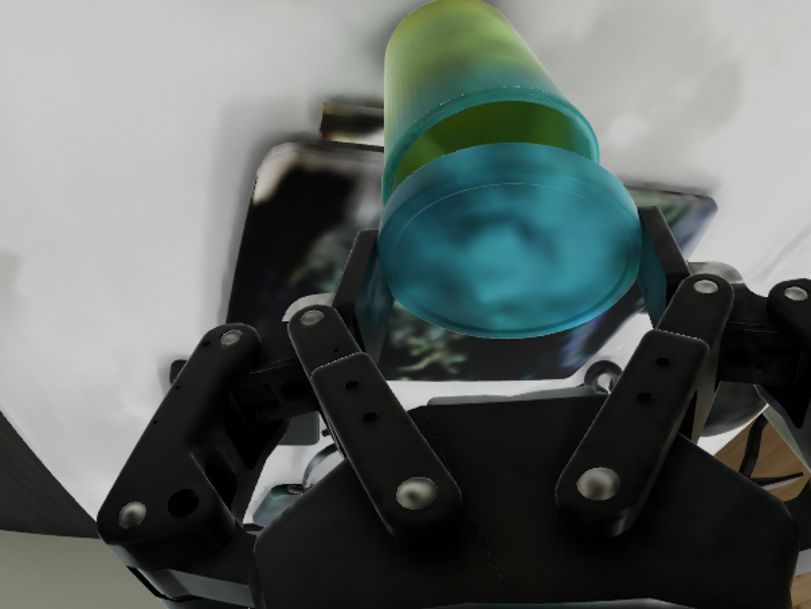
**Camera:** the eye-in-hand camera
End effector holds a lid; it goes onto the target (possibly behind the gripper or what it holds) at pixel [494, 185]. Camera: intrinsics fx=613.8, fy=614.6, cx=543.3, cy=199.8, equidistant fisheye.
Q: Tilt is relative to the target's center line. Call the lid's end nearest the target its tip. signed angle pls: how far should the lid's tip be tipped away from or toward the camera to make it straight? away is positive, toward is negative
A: -3°
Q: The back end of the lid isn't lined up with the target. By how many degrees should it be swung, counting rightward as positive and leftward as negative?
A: +12°
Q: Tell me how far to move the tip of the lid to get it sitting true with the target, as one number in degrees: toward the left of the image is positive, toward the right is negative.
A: 12°
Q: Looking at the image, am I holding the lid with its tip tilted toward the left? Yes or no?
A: No
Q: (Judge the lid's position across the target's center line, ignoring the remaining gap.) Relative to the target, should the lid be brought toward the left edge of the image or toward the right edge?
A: It should be brought toward the right edge.
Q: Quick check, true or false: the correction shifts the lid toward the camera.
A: True
